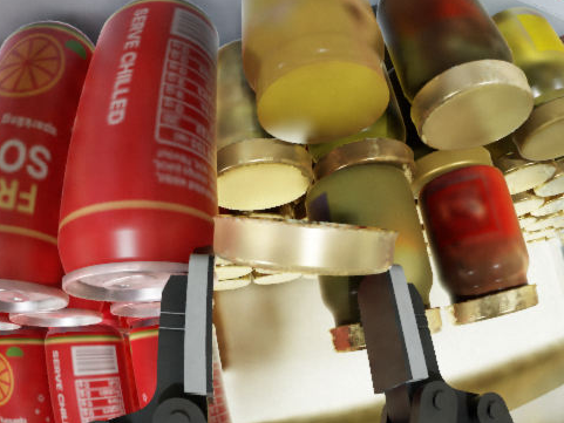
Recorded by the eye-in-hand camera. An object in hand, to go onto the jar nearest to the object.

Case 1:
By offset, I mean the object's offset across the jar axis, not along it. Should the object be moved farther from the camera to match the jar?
Yes

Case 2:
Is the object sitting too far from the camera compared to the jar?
No

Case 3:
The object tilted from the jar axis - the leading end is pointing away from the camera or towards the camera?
Towards

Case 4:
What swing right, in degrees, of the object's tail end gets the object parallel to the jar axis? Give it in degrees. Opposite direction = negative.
15.5

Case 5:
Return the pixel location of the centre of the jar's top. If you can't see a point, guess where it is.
(324, 108)

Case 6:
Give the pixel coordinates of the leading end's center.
(306, 221)

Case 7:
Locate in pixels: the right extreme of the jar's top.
(390, 99)

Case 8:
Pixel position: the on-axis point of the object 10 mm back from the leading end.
(302, 257)

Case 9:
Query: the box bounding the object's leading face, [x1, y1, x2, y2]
[212, 214, 398, 231]

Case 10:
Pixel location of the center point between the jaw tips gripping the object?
(295, 285)

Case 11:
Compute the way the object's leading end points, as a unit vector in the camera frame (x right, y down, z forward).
[0.09, -0.99, -0.08]

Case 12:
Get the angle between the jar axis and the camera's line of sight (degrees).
53.3

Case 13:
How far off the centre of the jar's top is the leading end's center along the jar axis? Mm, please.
37.8 mm

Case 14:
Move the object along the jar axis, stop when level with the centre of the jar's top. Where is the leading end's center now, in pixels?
(289, 112)

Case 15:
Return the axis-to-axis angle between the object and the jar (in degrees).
24.7
